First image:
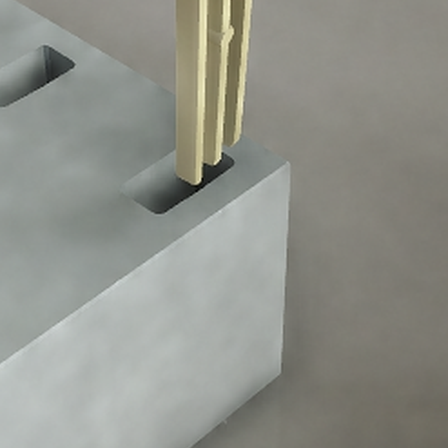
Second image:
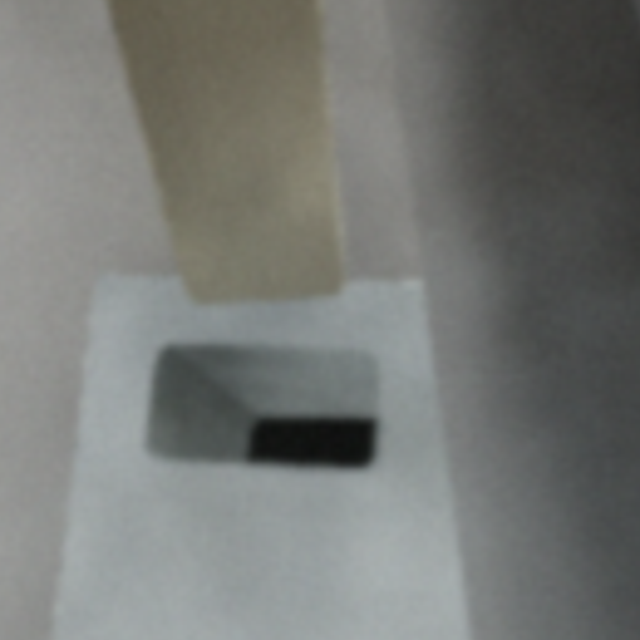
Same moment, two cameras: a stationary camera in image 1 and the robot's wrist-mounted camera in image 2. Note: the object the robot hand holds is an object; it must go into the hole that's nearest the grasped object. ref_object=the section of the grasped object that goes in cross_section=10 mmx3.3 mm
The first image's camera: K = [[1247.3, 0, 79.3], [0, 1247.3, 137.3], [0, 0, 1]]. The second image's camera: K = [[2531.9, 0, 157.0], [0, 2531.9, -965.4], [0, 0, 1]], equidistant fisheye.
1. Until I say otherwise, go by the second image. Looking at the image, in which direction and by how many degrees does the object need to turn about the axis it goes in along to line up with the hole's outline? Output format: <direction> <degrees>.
clockwise 8.5
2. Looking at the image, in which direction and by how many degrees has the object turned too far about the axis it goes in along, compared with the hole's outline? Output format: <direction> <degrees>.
counterclockwise 8.5
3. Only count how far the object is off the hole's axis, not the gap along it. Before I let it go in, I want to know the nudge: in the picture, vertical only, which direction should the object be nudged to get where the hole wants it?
Down
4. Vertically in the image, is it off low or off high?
High
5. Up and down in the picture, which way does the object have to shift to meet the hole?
Down
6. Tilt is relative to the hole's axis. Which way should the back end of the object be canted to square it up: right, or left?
It should be canted left.
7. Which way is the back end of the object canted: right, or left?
It's canted right.
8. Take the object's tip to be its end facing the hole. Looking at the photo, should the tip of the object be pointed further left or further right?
It should be pointed further right.
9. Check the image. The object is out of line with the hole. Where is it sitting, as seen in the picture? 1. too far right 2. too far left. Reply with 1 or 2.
1
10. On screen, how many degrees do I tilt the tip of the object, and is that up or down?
9.4°, up
